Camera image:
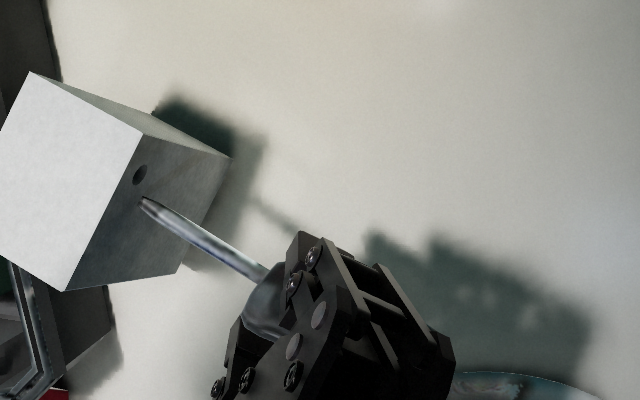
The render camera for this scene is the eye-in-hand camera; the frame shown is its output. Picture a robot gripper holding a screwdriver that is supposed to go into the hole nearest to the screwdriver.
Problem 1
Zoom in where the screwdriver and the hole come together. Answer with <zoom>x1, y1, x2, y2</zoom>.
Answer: <zoom>80, 140, 240, 300</zoom>
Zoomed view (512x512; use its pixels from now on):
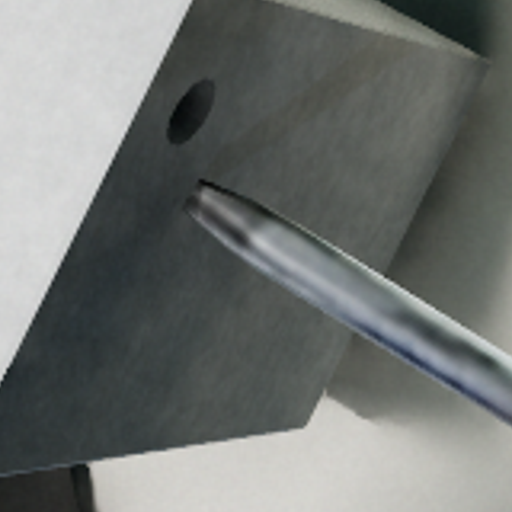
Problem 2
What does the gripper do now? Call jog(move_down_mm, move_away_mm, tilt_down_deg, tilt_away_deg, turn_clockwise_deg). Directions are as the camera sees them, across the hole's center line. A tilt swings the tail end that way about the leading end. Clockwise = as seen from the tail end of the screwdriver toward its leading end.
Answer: jog(-6.0, -6.2, -4, -14, 0)
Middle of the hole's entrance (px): (191, 112)
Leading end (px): (191, 193)
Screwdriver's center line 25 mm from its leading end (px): (435, 354)
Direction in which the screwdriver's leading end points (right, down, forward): [-0.83, -0.55, -0.04]
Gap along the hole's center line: 0.1 cm
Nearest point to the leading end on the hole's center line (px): (202, 117)
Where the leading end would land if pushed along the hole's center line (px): (181, 187)
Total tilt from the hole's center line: 14.7 deg
